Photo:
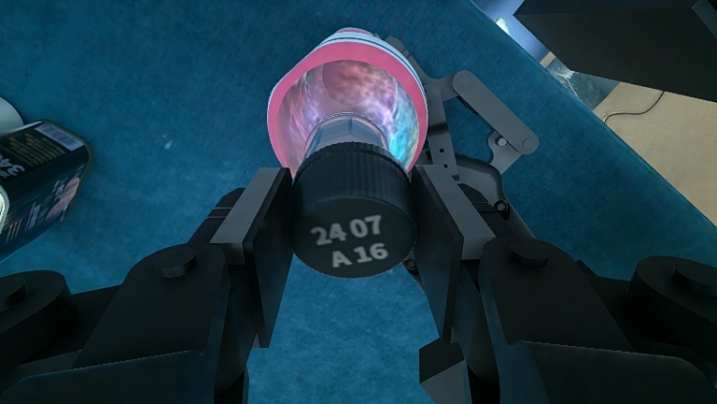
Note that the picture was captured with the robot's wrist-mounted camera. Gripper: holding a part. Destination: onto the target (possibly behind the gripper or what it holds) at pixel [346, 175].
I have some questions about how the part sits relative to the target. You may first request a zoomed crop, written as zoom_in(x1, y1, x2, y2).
zoom_in(260, 100, 440, 280)
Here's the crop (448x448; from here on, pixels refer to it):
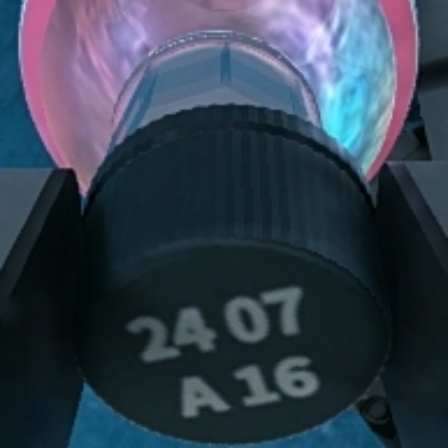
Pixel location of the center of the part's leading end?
[229, 224]
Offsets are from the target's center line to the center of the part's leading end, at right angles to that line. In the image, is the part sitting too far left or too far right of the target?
Right
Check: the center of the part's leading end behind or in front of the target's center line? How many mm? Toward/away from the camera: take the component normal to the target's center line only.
2.0 mm behind
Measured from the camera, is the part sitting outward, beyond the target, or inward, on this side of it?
Outward
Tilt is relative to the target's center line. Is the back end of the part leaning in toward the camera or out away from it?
away
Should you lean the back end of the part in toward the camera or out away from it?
toward
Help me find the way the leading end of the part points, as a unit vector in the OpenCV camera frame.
[-0.03, -0.68, 0.73]
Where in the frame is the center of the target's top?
[215, 187]
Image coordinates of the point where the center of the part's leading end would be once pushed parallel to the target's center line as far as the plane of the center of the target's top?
[229, 204]
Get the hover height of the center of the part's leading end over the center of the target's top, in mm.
5.6
